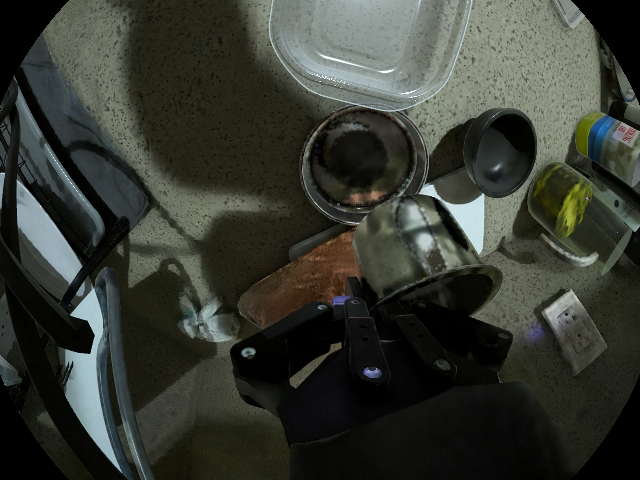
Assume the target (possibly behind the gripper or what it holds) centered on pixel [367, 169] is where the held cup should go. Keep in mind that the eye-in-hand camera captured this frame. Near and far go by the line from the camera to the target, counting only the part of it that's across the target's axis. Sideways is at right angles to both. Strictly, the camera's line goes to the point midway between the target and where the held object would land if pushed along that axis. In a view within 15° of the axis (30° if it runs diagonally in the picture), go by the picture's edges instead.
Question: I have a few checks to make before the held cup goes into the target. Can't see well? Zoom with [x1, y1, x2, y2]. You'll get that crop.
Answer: [170, 10, 530, 370]
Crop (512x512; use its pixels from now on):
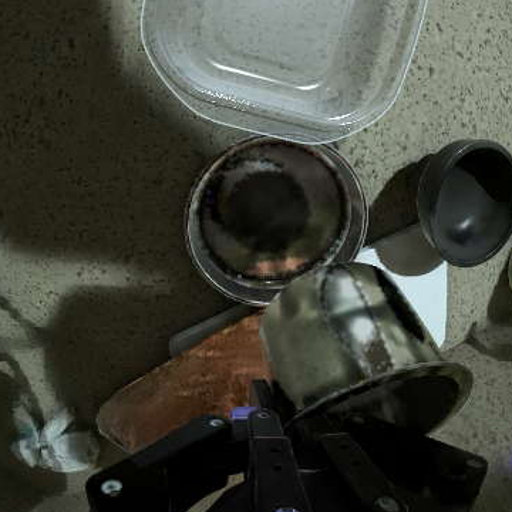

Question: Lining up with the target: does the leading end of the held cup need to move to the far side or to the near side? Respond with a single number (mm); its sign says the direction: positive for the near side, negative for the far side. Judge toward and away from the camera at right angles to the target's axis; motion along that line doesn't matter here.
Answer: +35

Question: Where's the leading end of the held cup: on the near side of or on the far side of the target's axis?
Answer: Far side

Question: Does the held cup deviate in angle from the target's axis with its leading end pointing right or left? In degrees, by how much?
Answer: Right, 4°

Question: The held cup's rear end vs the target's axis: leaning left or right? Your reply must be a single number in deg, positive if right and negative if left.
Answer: -4

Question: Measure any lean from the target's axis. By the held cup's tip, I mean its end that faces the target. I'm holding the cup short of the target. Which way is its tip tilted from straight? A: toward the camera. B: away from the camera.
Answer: A

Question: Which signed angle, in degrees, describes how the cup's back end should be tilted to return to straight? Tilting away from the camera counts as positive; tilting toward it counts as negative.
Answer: -7°
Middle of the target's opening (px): [280, 227]
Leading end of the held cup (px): [331, 319]
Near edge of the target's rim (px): [229, 150]
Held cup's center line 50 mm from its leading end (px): [358, 390]
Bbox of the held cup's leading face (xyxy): [260, 260, 396, 364]
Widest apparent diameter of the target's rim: 179 px
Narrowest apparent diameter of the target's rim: 164 px
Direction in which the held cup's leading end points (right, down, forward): [-0.06, -0.71, 0.70]
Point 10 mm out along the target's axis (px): [284, 232]
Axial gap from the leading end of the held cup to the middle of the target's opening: 69 mm
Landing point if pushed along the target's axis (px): [300, 264]
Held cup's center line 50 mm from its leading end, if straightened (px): [362, 381]
